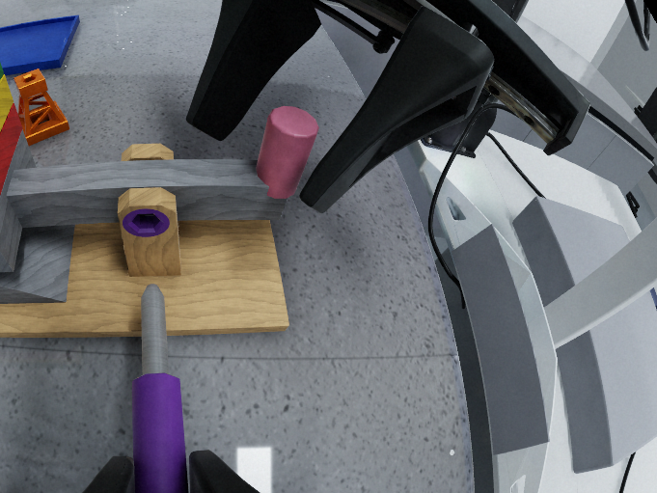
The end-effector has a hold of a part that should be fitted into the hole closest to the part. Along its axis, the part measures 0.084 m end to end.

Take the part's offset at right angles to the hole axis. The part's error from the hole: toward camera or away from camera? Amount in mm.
Away from camera, 8.1 mm.
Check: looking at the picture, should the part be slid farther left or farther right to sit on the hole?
Farther left
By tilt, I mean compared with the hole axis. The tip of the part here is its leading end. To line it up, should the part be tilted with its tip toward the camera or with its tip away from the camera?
Tilt it 11.0° with its tip toward the camera.
